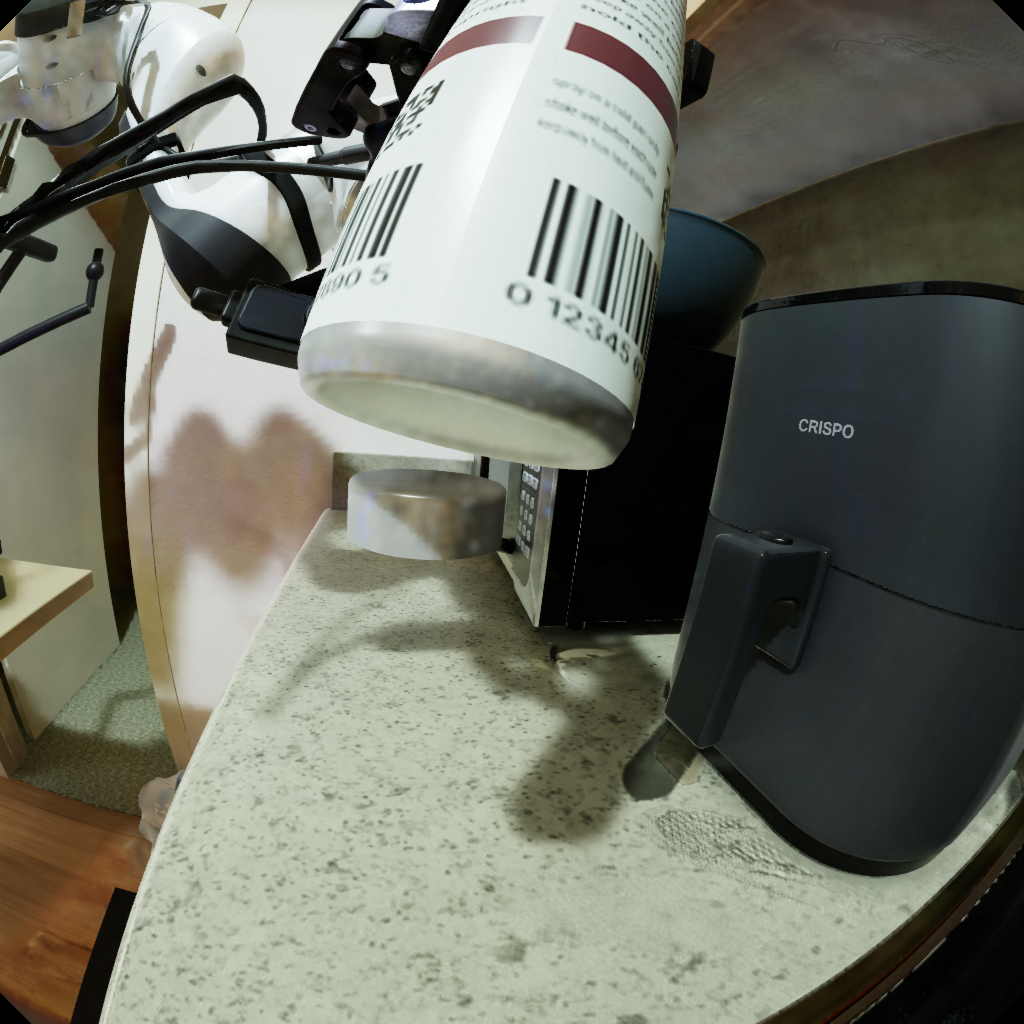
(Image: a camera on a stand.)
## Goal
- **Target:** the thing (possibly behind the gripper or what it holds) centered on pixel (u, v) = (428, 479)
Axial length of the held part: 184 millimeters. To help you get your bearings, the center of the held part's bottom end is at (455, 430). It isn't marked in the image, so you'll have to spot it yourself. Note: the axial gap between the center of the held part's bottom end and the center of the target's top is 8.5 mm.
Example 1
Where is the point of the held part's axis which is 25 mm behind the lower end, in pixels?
(493, 288)

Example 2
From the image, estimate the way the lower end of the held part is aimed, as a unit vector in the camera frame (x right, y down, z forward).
[-0.23, 0.97, -0.03]

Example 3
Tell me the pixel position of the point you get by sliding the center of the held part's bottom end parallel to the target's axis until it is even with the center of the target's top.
(450, 484)

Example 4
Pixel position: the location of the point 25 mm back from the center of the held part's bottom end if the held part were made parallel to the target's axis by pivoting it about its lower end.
(472, 273)

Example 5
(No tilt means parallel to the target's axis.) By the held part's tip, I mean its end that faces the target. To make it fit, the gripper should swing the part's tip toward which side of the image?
Right

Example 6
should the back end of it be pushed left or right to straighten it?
left

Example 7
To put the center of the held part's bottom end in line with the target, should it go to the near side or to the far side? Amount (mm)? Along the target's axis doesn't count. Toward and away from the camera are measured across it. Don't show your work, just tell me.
3.5 mm to the far side

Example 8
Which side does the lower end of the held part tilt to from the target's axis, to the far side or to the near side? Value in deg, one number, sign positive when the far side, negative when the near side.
-12

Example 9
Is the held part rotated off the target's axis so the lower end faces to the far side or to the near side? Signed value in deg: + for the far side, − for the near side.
-12
